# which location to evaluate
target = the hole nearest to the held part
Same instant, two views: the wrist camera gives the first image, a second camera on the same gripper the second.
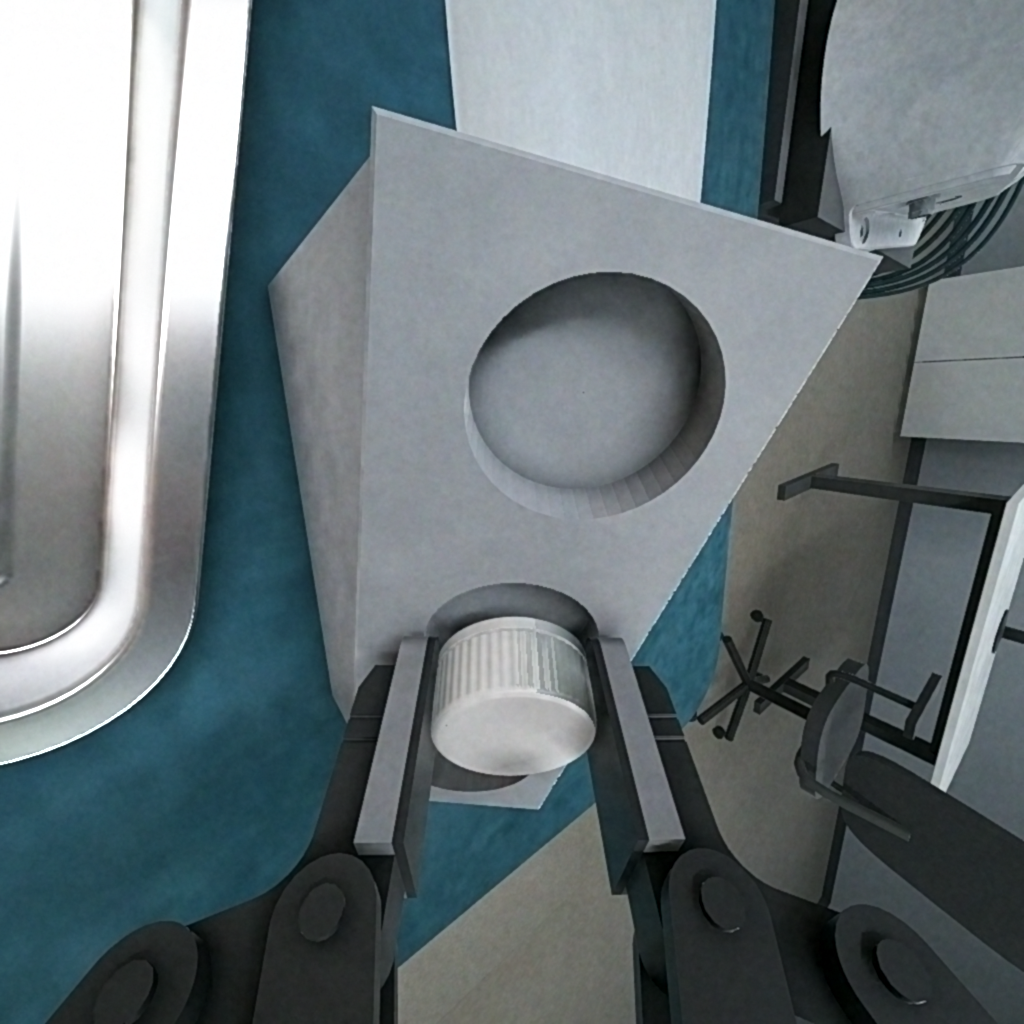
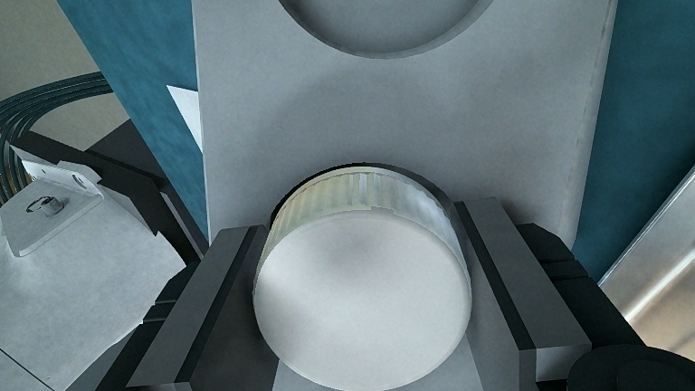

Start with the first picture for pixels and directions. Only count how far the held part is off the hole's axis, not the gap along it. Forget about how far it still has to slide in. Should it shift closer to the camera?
Yes

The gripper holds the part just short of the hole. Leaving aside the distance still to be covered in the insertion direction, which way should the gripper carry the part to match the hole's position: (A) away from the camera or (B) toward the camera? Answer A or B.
B
